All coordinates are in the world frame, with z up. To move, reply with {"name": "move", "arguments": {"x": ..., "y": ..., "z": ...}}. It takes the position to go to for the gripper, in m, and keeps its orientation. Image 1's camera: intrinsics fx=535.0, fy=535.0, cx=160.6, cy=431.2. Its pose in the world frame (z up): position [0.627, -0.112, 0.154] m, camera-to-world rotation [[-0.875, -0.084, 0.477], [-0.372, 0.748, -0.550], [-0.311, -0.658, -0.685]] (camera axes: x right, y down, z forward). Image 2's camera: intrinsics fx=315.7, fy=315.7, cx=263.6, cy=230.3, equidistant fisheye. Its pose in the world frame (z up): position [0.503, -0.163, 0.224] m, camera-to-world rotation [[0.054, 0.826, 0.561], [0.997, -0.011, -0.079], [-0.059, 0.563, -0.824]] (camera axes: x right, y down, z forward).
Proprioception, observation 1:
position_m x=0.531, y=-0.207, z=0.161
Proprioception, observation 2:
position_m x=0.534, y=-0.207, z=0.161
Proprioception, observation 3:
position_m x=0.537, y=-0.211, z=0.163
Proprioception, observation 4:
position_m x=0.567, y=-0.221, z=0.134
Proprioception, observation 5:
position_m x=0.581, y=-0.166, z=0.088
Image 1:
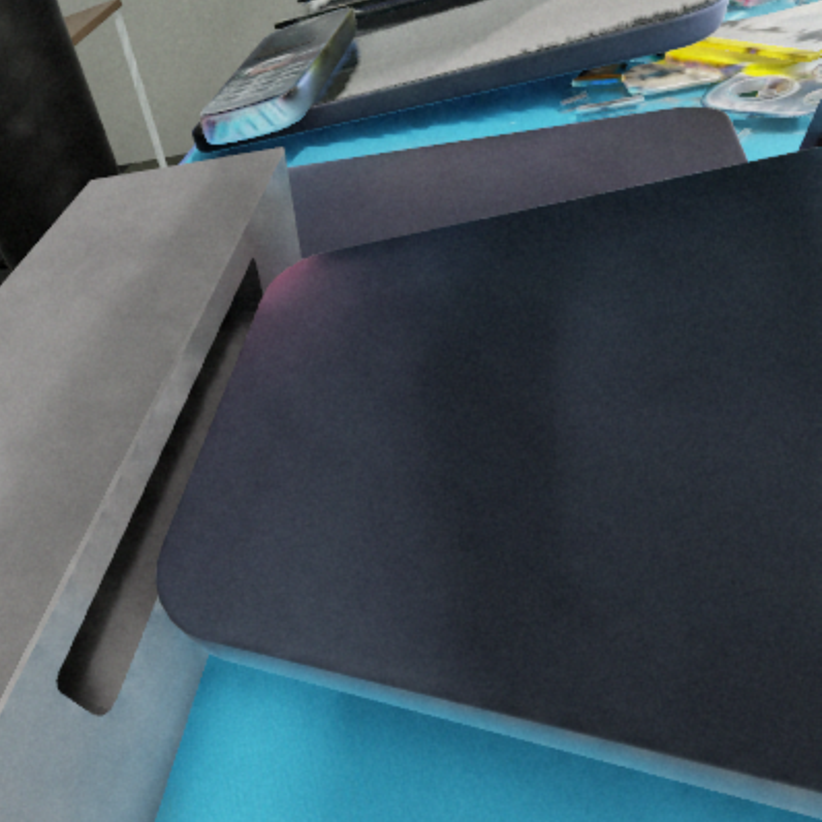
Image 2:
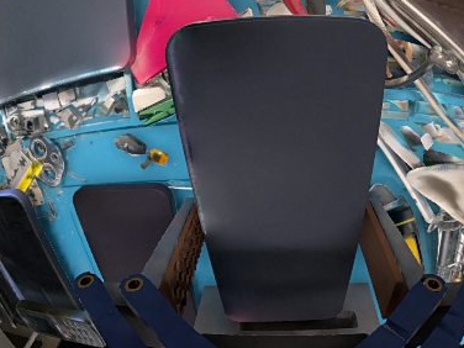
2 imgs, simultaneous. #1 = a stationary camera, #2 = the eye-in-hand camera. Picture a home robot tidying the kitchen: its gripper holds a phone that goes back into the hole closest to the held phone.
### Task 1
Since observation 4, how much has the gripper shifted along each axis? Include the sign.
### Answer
x=0.014, y=0.055, z=-0.046
